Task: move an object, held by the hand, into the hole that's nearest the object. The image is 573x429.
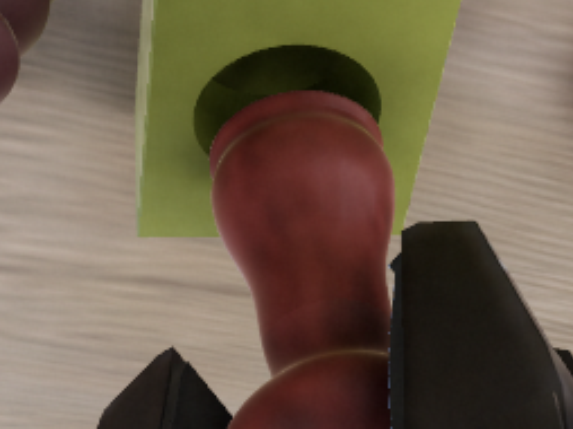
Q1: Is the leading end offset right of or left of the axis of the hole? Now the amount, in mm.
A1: Right, 0.3 mm

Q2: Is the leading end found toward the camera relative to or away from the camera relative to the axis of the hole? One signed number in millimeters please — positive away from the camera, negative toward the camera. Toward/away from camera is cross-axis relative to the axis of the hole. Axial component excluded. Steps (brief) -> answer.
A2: Leading end at (295, 151), hole at (287, 115)
Gap along the axis ≈ 2.6 mm
Pushed straight in, it lands at (293, 138)
Its miss has a component of 23.1 px away from the camera
Scale that way ≈ 5.01 px/mm
Offset = 23.1 / 5.01 = 4.6 mm
Answer: +4.6

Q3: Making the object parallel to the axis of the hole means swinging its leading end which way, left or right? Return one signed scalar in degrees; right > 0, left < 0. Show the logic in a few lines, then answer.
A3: Leading end at (295, 151)
30 mm back along its center line: (327, 333)
If it were straight, that would be at (325, 337)
The difference has a component of 2.7 px right
At about 8.34 px/mm, that's 2.7 / 8.34 = 0.3 mm
Its rear end leans asin(0.3 / 30) = 1° that way, so its leading end points left
Answer: +1

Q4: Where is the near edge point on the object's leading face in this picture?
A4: (285, 87)

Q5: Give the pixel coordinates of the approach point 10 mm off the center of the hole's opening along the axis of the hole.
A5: (296, 169)

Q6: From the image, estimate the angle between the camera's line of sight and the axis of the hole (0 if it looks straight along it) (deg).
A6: 46°
